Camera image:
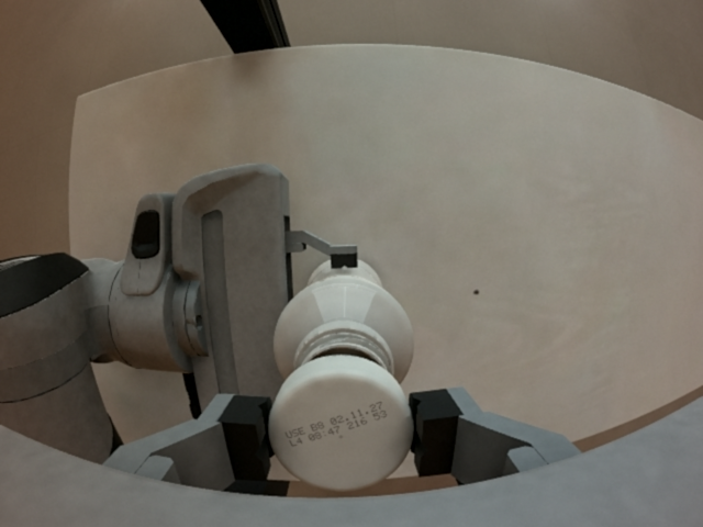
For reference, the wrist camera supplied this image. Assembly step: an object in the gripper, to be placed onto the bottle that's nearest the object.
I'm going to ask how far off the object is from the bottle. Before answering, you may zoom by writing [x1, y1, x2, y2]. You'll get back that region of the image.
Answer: [230, 250, 470, 490]
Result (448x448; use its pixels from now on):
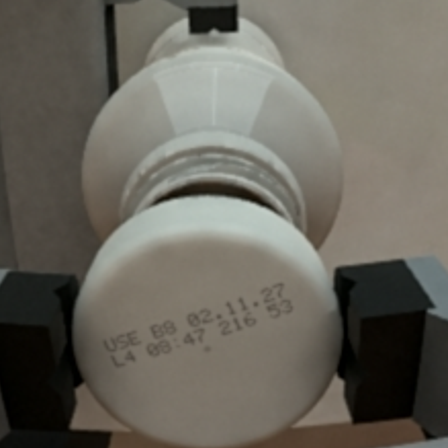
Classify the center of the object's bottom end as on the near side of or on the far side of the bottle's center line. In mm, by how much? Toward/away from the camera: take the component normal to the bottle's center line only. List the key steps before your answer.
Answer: Leading end at (207, 311), bottle at (211, 256)
Gap along the axis ≈ 23.3 mm
Pushed straight on, it lands at (209, 247)
Its miss has a component of 8.5 px to the near side
Scale that way ≈ 4.62 px/mm
Offset = 8.5 / 4.62 = 1.8 mm
So: 1.8 mm to the near side
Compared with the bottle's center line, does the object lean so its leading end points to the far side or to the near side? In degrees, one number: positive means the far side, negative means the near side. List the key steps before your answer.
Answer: Leading end at (207, 311)
10 mm back along its center line: (207, 342)
If it were straight, that would be at (207, 348)
The difference has a component of 5.6 px to the near side
At about 5.59 px/mm, that's 5.6 / 5.59 = 1.0 mm
Its rear end leans asin(1.0 / 10) = 6° that way, so its leading end points to the far side
So: 6
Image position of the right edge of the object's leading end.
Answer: (330, 310)
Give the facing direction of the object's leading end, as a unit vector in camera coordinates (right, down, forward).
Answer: [-0.02, 0.00, 1.00]
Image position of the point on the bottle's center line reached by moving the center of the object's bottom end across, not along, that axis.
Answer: (211, 321)
